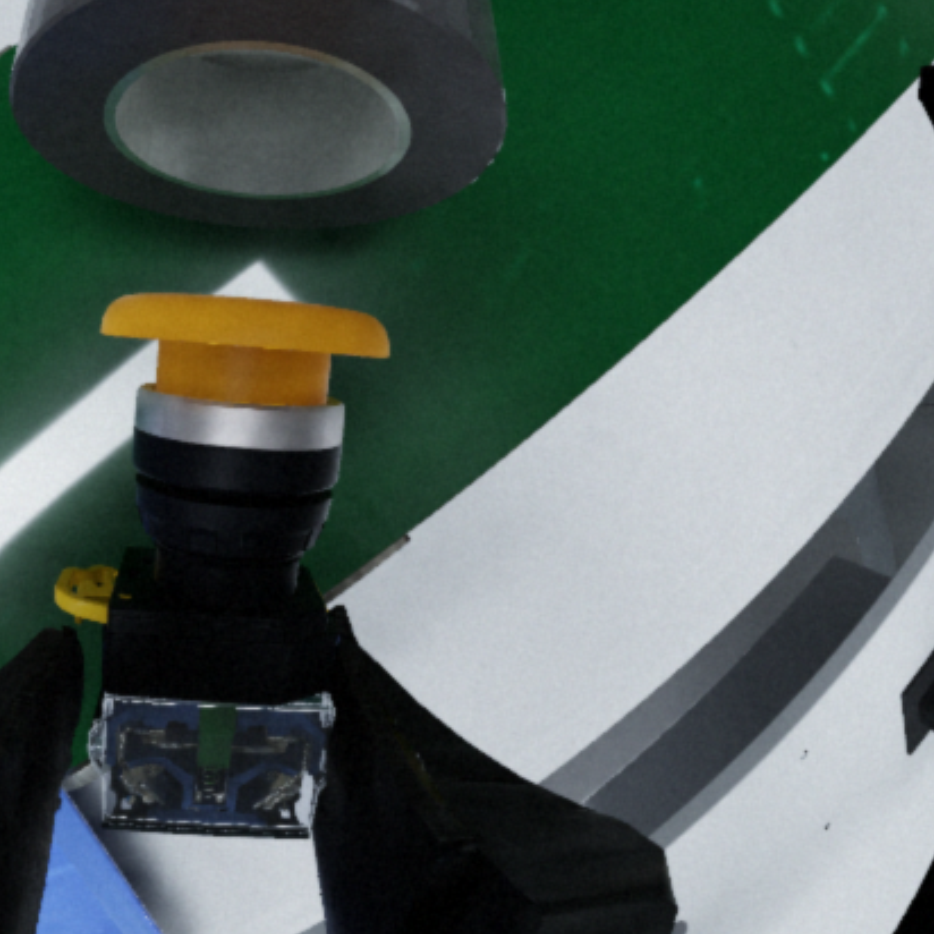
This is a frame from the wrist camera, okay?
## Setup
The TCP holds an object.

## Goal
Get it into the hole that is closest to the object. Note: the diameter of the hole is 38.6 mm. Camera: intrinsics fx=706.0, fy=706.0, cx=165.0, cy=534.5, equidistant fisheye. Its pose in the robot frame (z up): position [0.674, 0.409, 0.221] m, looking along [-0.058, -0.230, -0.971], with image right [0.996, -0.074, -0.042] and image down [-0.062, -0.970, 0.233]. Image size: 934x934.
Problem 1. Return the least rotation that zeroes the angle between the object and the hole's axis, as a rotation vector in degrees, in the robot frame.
[-15, 2, -1]
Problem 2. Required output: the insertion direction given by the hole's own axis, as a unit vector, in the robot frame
[0.15, 0.97, -0.21]
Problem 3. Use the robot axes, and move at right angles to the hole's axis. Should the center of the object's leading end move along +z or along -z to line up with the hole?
+z
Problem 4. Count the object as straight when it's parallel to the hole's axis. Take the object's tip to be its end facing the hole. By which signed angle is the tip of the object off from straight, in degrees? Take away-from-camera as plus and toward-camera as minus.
-15°
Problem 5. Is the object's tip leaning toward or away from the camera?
It's leaning toward the camera.
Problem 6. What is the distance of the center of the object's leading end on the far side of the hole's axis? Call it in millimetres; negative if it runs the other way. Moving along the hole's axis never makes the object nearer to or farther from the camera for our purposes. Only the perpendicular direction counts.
4
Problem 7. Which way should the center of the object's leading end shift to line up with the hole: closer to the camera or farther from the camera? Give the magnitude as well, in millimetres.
Closer, 4 mm
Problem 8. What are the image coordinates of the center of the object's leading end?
(247, 299)
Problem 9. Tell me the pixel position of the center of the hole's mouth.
(256, 133)
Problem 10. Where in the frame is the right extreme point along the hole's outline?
(396, 147)
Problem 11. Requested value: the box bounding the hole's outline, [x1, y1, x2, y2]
[115, 49, 398, 194]
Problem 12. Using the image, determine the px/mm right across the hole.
7.3
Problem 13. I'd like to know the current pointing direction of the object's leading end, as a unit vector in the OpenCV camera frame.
[0.06, -0.96, -0.29]
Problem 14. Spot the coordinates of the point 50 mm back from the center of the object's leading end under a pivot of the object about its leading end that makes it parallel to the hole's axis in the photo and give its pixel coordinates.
(216, 680)
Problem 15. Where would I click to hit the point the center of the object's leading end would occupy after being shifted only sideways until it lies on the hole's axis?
(247, 290)
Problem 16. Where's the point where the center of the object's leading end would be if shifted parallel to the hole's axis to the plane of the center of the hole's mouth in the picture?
(256, 146)
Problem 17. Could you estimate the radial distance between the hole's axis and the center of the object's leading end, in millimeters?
4 mm
